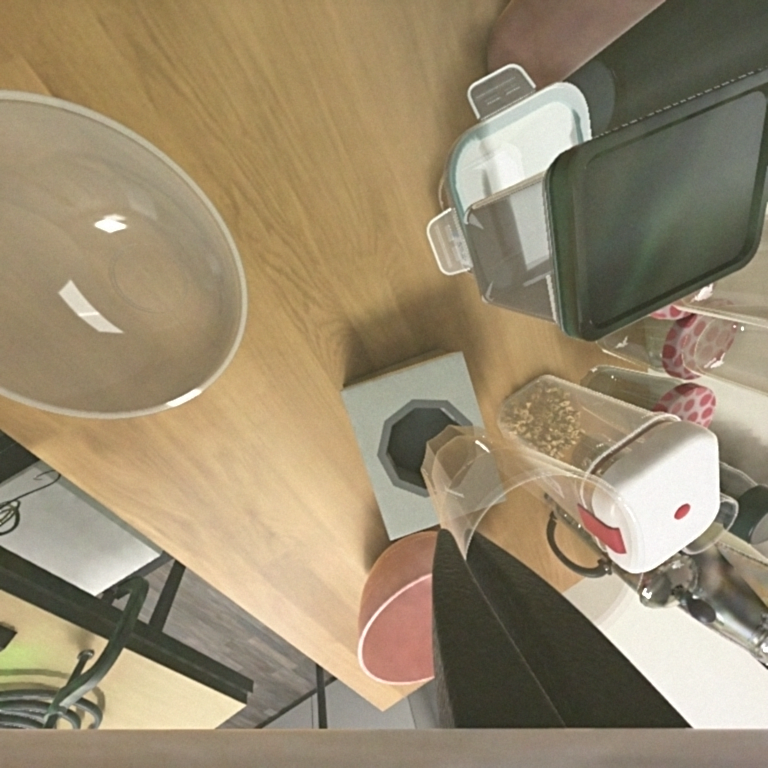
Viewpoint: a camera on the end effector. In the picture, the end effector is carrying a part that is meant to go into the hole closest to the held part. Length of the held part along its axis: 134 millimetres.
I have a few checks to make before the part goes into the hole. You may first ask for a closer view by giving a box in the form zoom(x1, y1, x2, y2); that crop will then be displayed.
zoom(350, 300, 660, 610)
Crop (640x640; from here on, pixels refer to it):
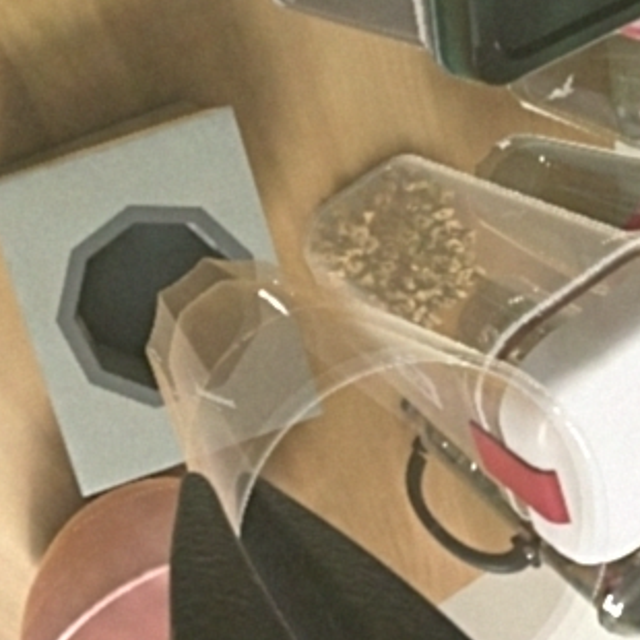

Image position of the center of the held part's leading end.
(226, 333)

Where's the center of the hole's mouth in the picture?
(160, 305)

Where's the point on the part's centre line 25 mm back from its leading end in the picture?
(246, 355)

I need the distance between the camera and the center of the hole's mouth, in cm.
27.8 cm

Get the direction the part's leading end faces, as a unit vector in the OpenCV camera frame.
[-0.06, -0.07, 1.00]

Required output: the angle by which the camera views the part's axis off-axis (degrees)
25.4

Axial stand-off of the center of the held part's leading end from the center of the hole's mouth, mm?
Unclear at this size: roughly 0 to 18 mm. A closer look would settle it.

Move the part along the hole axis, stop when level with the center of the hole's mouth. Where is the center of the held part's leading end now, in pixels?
(221, 328)

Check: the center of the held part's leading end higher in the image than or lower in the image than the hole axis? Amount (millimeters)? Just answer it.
10.7 mm lower

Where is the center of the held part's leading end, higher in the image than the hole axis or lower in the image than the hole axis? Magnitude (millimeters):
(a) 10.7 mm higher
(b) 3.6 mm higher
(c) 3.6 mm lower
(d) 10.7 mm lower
d

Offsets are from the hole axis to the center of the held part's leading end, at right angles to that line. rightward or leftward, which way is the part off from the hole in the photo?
rightward

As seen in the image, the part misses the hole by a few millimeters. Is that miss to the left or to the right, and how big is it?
To the right, 26.9 mm

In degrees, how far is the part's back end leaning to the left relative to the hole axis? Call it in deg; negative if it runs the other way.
-0.1
